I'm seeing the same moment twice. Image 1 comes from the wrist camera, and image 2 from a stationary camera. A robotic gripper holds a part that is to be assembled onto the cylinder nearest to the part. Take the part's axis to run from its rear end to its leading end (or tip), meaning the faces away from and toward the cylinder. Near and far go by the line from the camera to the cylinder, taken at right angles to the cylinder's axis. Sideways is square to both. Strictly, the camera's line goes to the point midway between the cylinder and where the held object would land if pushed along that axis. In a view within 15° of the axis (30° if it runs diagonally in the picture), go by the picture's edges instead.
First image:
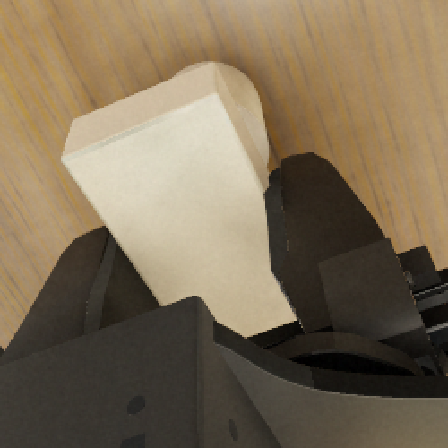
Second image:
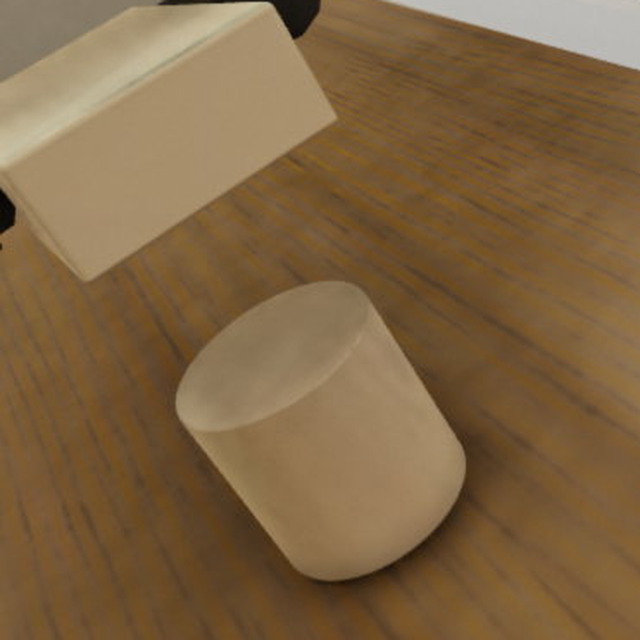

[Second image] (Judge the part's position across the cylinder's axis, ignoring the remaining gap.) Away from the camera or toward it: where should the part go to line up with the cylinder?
Away from it

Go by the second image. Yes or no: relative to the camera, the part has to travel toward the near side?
No

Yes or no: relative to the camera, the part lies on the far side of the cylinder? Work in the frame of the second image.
No

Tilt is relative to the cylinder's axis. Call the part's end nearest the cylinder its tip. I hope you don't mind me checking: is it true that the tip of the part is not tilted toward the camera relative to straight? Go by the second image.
No
